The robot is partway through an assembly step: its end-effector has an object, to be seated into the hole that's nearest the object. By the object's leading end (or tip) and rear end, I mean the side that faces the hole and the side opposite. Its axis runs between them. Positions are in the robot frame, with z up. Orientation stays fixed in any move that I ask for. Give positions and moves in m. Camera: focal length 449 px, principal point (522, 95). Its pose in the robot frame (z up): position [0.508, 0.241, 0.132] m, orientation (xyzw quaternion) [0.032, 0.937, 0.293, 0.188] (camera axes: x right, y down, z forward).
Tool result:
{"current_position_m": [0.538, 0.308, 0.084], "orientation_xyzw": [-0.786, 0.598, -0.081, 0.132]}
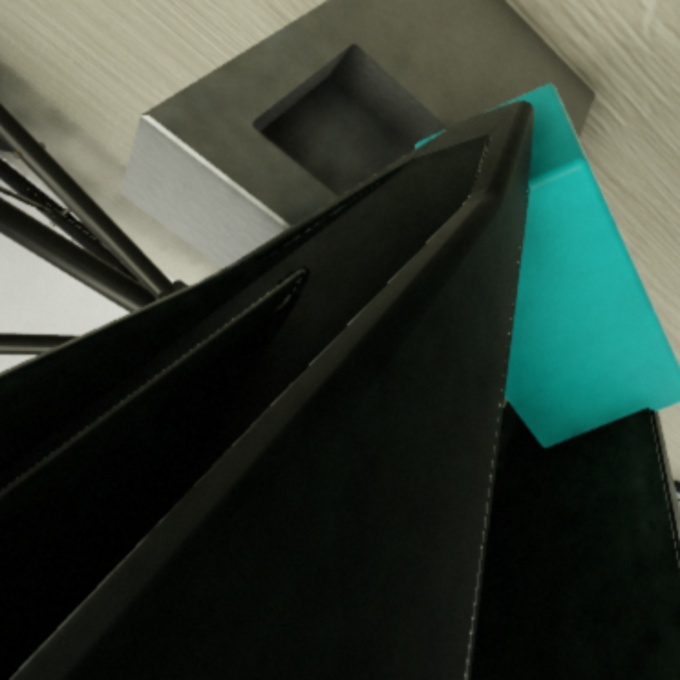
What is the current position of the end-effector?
[0.538, 0.308, 0.084]
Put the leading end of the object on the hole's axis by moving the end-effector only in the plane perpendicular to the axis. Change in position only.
[0.012, -0.016, -0.021]
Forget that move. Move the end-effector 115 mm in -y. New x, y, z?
[0.538, 0.193, 0.084]
